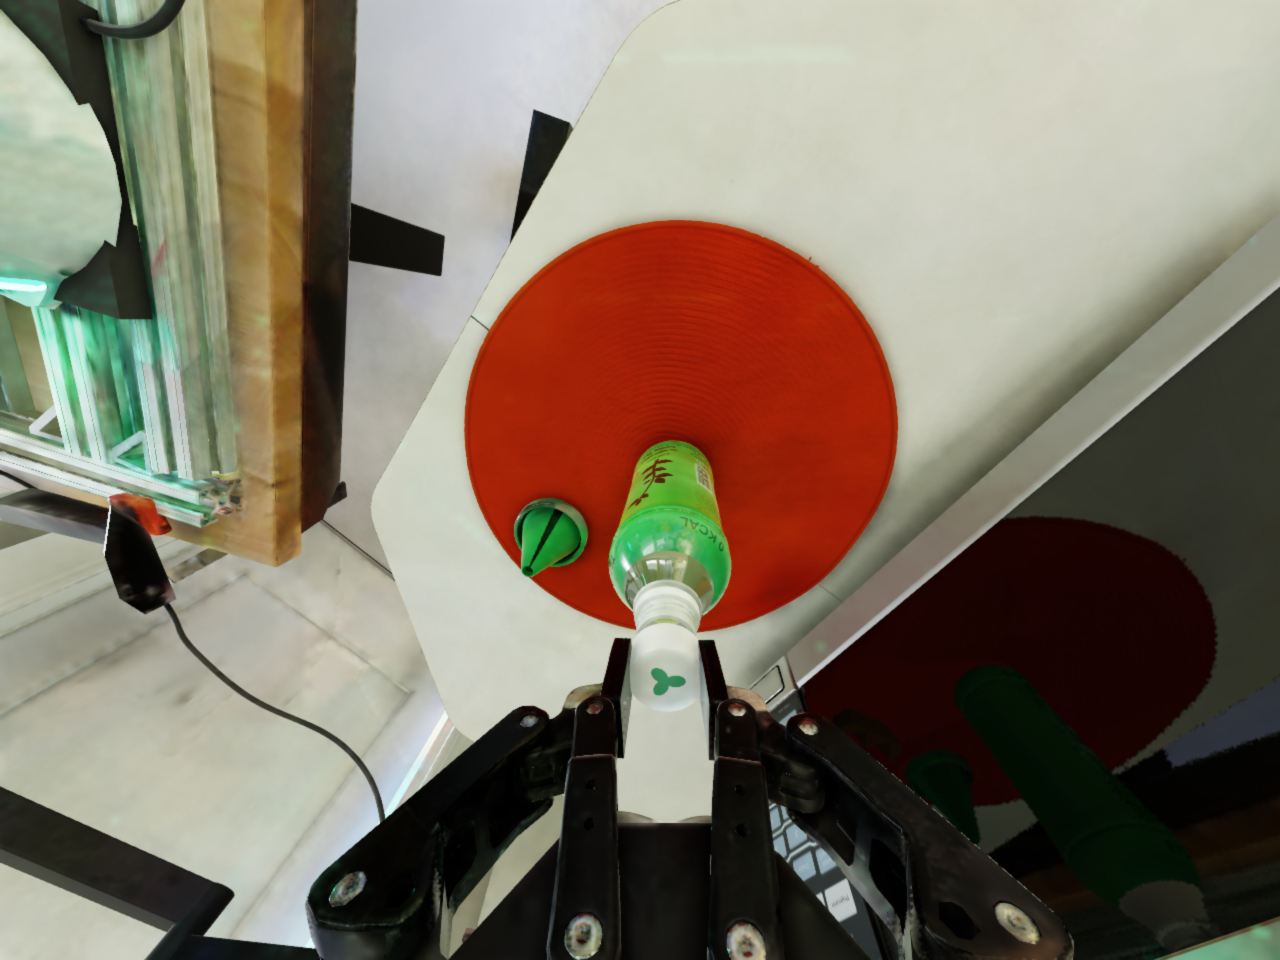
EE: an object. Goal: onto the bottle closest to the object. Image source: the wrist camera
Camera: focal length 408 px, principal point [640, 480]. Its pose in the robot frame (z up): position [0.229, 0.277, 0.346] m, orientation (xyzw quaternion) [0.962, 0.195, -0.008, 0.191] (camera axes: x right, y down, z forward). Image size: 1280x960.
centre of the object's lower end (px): [666, 652]
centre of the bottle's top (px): [666, 638]
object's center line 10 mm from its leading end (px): [666, 669]
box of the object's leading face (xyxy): [630, 621, 702, 682]
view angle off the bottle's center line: 42.6°
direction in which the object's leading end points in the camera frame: [0.06, -0.27, 0.96]
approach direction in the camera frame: [0.09, -0.36, 0.93]
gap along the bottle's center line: 4.4 mm
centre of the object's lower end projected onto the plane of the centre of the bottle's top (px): [666, 645]

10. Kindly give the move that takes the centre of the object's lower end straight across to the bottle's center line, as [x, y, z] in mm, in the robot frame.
[-1.5, 3.3, 0.0]

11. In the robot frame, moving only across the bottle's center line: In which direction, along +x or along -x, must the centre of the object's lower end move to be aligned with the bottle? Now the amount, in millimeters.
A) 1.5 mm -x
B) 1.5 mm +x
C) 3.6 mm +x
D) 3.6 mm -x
A

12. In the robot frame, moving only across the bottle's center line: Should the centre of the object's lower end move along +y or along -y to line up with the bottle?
+y

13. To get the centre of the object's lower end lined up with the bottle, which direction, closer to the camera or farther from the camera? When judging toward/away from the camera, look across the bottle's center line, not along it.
closer

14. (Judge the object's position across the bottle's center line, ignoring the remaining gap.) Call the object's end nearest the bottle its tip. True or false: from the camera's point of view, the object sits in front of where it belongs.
False

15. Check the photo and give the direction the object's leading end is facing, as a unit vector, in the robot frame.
[0.01, -0.10, -0.99]

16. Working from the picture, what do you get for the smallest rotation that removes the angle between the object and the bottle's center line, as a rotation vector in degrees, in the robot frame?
[6, 1, 0]

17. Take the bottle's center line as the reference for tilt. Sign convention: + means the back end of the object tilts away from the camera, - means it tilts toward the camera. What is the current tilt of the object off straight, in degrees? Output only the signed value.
-5.8

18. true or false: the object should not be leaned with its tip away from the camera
true

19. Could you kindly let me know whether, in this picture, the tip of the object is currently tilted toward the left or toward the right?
The tip is tilted toward the left.

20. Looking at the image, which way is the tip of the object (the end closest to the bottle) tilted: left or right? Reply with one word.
left
